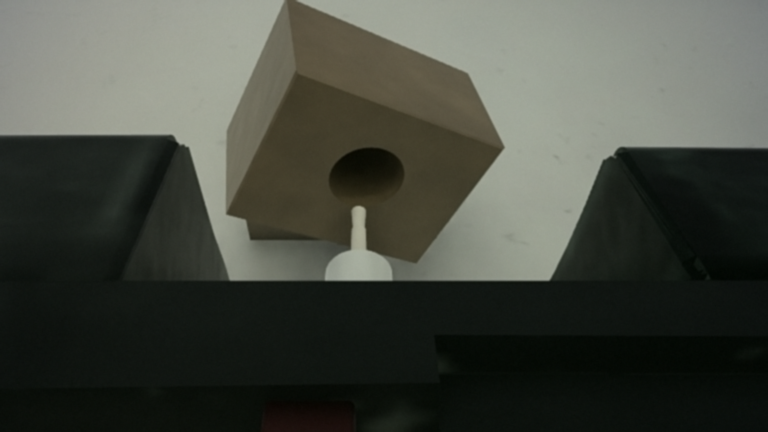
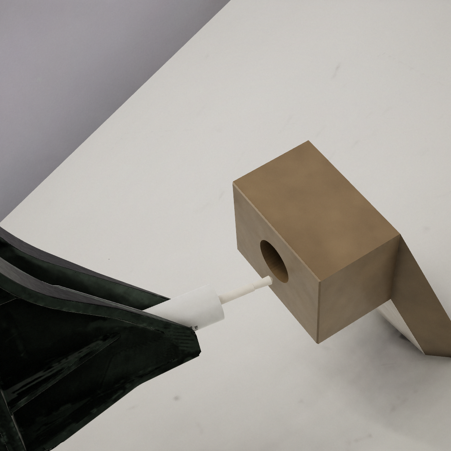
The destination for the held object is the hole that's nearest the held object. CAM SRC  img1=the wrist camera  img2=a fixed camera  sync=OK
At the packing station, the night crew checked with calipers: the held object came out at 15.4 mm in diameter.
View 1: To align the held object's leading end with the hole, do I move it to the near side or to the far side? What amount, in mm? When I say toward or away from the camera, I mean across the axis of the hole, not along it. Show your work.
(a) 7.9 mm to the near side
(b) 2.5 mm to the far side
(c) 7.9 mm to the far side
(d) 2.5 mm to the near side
View 1: leading end at (358, 209), hole at (366, 178)
View 2: leading end at (272, 279), hole at (274, 261)
Let g be the gap along the axis, d the offset away from view 1's camera, and s the offset to the right in view 1
s ≈ -3.8 mm
In view 1 it looks 7.4 mm out along the axis: 0.65 g + 0.76 d + 0.01 s = 7.4
In view 2 it looks 4.2 mm out along the axis: 0.95 g + 0.13 d - 0.29 s = 4.2
Solving: g = 2.2 mm, d = 7.9 mm
=> a
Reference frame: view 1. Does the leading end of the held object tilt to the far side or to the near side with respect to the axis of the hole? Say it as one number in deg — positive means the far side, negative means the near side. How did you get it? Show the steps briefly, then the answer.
If it were straight, the held object would be seen about 43° from end-on
It's seen about 38° from end-on
Its tail end leans 43 - 38 = 5° to the near side, so its leading end points to the far side
=> 5
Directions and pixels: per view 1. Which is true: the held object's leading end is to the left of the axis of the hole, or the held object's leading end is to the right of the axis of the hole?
left
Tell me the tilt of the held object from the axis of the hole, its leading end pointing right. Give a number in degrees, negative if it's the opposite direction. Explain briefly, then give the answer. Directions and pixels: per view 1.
Leading end at (358, 209)
20 mm back along its center line: (358, 260)
If it were straight, that would be at (370, 264)
The difference has a component of 10.1 px left
At about 4.18 px/mm, that's 10.1 / 4.18 = 2.4 mm
Its tail end leans asin(2.4 / 20) = 7° that way, so its leading end points right
=> 7
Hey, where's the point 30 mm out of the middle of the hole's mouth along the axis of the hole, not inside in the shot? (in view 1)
(386, 263)
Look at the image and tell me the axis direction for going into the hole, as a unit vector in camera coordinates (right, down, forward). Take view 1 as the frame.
[-0.17, -0.67, 0.72]
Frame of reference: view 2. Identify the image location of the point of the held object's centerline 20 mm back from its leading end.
(227, 297)
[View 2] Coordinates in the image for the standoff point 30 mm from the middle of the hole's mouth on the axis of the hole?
(211, 298)
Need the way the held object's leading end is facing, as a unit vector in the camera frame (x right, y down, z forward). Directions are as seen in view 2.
[0.91, -0.35, 0.22]
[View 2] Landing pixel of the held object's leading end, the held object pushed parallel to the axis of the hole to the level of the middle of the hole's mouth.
(276, 276)
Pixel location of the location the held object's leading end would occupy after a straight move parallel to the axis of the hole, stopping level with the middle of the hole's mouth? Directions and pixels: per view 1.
(357, 203)
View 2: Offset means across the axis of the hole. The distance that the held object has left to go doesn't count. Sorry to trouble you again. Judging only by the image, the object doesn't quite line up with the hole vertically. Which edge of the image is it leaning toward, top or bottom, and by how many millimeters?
Bottom, 5.7 mm
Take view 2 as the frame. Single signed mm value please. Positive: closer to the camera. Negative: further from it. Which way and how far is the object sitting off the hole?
-6.7
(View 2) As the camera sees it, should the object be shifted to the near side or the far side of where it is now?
the near side
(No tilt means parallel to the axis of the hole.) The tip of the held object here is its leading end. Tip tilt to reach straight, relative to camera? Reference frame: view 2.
4° away from the camera.
